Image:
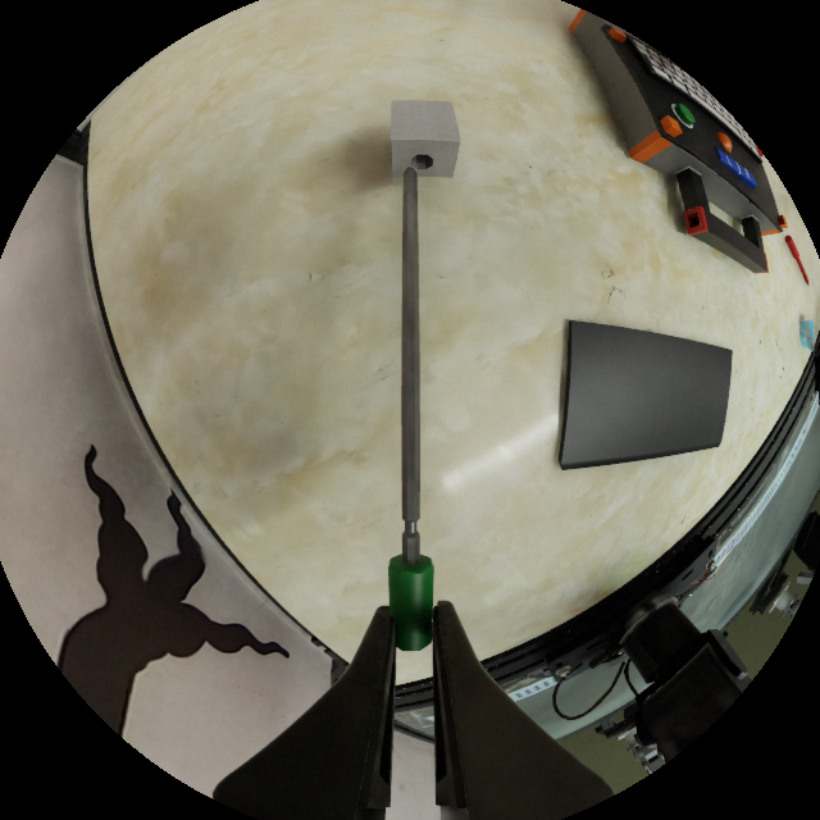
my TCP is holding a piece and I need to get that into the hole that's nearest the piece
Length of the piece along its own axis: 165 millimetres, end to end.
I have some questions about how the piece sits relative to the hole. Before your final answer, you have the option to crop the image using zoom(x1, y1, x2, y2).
zoom(340, 110, 470, 240)
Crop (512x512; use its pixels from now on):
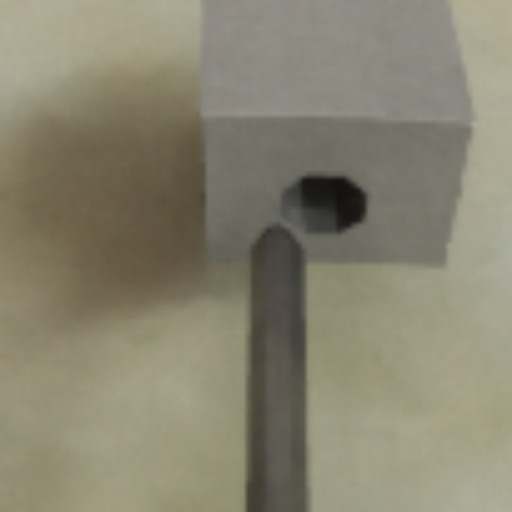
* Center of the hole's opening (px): (323, 205)
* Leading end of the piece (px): (276, 230)
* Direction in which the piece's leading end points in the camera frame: [0.00, -1.00, 0.05]
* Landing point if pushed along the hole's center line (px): (275, 195)
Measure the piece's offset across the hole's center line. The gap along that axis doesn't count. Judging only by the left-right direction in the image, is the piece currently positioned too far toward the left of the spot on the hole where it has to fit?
Yes
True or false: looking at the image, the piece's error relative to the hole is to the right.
False
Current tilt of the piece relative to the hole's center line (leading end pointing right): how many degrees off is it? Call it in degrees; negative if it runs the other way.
1
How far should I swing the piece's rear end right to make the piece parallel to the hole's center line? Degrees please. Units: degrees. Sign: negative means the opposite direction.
1
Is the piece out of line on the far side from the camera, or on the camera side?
On the camera side, 1.8 mm.
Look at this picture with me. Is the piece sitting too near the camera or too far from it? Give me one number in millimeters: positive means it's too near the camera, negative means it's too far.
+1.8 mm
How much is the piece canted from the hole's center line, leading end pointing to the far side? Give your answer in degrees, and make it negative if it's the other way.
1
